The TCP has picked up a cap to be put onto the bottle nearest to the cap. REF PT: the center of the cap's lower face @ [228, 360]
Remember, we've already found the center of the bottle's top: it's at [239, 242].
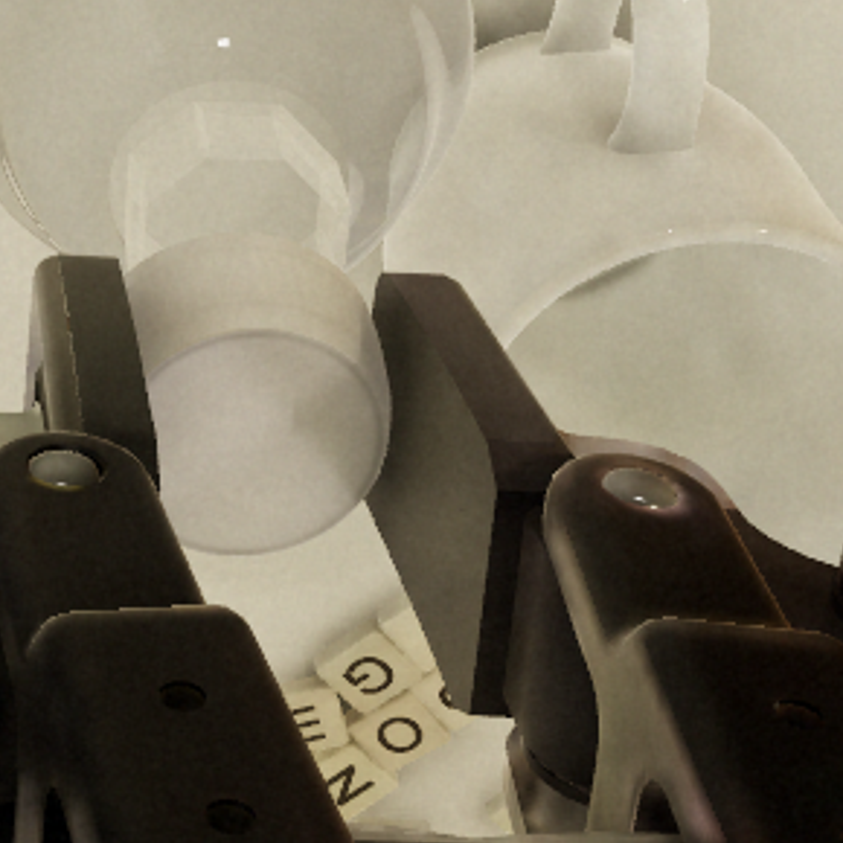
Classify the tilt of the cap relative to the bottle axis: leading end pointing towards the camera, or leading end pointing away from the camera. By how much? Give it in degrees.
towards, 1°

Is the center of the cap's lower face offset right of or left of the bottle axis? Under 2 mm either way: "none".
left

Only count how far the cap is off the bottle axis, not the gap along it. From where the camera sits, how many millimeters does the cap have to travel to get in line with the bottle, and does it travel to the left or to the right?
2.9 mm, to the right

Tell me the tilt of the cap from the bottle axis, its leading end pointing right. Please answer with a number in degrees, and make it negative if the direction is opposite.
-3

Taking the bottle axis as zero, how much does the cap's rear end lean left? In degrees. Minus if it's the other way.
-3

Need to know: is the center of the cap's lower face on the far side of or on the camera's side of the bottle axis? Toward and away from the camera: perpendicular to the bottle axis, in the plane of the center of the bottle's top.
far side

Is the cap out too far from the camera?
Yes
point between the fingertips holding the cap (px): [234, 364]
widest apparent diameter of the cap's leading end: 297 px
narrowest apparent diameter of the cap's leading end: 246 px
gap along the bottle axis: 9.3 mm
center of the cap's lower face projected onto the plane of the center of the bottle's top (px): [220, 307]
